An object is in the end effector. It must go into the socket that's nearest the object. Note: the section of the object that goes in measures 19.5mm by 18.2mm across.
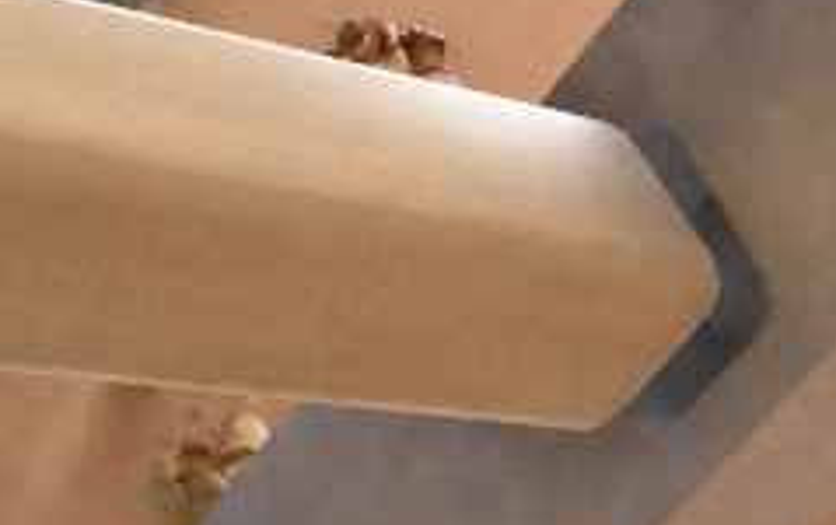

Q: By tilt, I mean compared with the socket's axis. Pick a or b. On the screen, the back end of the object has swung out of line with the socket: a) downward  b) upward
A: b
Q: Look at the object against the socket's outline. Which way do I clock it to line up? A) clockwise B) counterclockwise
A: A
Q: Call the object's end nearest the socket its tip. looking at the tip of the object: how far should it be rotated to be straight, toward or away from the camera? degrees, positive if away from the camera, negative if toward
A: -5°
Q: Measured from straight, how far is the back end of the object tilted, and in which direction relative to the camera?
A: 5°, toward the camera
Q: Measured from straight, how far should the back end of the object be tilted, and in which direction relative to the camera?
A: 5°, away from the camera
